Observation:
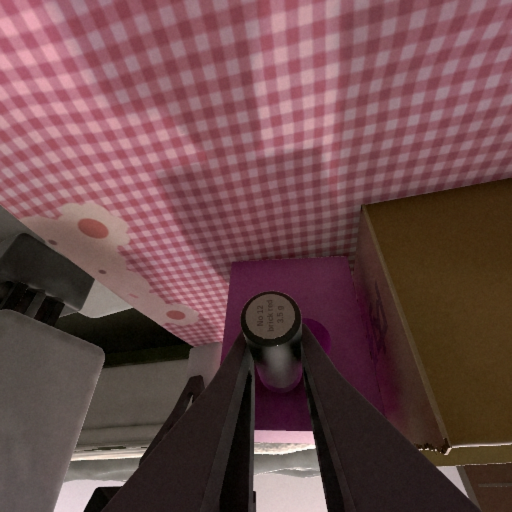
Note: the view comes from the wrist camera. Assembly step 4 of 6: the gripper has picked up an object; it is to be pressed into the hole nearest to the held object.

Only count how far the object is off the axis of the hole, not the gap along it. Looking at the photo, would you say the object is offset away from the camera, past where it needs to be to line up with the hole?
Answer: No
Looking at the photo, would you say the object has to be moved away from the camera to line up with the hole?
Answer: Yes
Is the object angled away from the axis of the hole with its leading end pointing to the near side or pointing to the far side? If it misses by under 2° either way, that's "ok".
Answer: ok
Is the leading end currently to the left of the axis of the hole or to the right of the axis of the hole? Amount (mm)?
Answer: Left, 13.1 mm
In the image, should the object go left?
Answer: No
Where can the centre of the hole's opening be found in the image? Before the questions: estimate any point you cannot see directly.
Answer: (305, 340)
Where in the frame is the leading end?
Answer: (280, 369)
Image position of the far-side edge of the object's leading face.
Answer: (280, 348)
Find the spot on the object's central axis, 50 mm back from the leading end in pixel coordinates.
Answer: (270, 319)
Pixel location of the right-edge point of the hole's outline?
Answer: (331, 341)
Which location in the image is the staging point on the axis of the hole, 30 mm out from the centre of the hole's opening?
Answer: (307, 313)
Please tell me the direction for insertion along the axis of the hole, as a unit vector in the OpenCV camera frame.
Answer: [0.12, 0.64, 0.76]
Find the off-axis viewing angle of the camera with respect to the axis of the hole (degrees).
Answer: 23°
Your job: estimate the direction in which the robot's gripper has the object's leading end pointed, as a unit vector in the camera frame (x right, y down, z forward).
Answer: [0.13, 0.66, 0.74]
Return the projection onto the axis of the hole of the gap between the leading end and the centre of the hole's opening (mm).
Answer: 1.9 mm
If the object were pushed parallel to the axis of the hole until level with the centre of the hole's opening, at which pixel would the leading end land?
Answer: (280, 370)
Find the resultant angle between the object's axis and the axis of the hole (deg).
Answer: 2°
